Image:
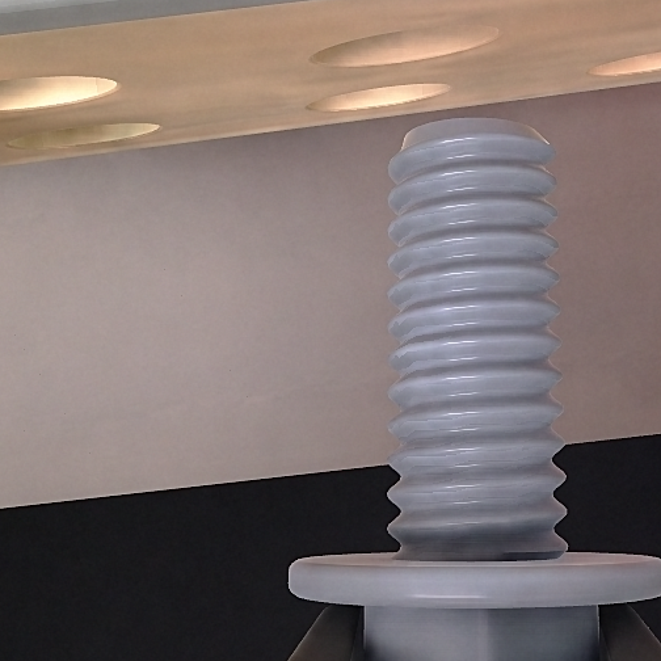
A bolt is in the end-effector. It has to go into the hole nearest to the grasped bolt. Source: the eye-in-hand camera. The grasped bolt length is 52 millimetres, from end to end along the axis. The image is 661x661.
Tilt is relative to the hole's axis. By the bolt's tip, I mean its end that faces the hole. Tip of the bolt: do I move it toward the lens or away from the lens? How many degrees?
Toward the lens, 13°

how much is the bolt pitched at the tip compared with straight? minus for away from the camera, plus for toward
-13°

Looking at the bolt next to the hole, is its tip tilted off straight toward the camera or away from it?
Its tip is tilted off away from the camera.

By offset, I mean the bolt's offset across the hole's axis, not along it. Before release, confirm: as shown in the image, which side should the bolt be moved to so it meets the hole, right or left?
Left

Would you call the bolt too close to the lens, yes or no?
No

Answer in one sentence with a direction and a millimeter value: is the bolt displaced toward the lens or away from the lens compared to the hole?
It is displaced 3.5 mm away from the lens.

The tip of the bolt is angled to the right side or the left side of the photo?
It is angled to the right side.
